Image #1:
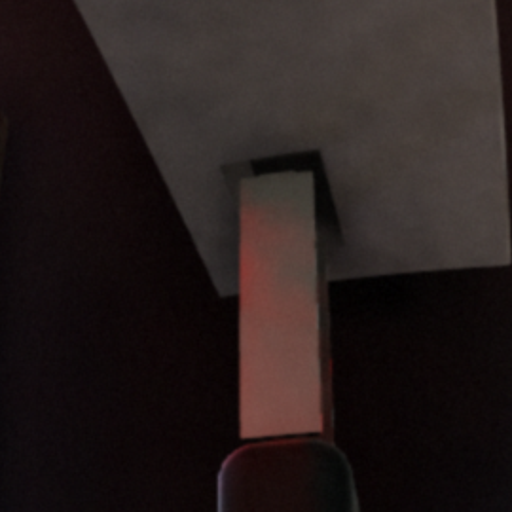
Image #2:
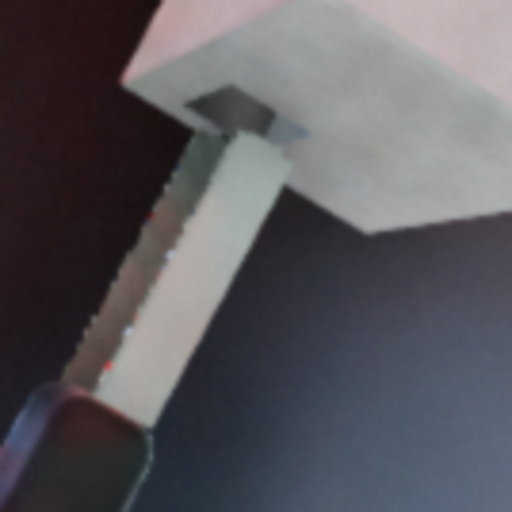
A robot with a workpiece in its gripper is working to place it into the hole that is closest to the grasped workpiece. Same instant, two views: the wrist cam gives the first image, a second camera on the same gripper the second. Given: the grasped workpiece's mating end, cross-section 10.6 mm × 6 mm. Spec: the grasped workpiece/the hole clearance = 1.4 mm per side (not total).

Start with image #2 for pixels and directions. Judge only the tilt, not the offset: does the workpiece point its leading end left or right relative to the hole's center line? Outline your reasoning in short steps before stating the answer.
Leading end at x=247, y=140
30 mm back along its center line: x=85, y=438
If it were straight, that would be at x=96, y=443
The difference has a component of 12.0 px left
At about 11.57 px/mm, that's 12.0 / 11.57 = 1.0 mm
Its back end leans asin(1.0 / 30) = 2° that way, so its leading end points right
Final answer: right
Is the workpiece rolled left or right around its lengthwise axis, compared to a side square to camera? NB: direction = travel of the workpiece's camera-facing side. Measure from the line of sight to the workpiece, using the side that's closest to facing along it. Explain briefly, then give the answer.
Across its leading end, its midline runs from x=220, y=123 to x=273, y=157
Square to the camera, that would run from x=218, y=124 to x=276, y=156
So it's rolled about 19° right
Final answer: right
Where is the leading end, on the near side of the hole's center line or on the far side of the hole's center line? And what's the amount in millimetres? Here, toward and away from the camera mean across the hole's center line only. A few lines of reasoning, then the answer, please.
Image #2: leading end at x=247, y=140, hole at x=245, y=119
Image #1: leading end at x=285, y=206, hole at x=285, y=206
Let g be the gap along the axis, d the offset away from image #2's camera, and s the offset to the right in image #2
s ≈ 1.0 mm
In image #2 it looks 1.6 mm out along the axis: 0.96 g + 0.28 d = 1.6
In image #1 it looks 0.0 mm across the axis (right is positive): 0.47 d + 0.88 s = 0.0
Solving: g = 2.2 mm, d = -1.9 mm
Final answer: near side, 1.9 mm
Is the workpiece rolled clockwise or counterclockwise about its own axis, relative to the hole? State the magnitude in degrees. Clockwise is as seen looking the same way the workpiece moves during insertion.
clockwise, 4°
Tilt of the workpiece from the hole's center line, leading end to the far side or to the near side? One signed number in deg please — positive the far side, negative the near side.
-6
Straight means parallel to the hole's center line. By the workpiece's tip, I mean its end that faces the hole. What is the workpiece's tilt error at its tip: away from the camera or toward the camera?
The tip is off by 6° toward the camera.
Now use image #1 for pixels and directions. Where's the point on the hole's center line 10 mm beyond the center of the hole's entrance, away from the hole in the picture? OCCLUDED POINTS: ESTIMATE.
x=284, y=282
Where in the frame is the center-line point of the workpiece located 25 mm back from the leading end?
x=290, y=445
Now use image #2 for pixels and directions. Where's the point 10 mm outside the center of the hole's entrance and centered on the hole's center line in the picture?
x=197, y=214
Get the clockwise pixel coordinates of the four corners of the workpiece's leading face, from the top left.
x=200, y=123, x=242, y=124, x=296, y=159, x=252, y=155
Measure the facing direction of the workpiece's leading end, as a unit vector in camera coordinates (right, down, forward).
[0.48, -0.86, 0.18]
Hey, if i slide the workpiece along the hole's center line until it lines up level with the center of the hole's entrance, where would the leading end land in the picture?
x=258, y=118
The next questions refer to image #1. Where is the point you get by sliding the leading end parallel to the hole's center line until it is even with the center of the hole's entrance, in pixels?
x=285, y=190
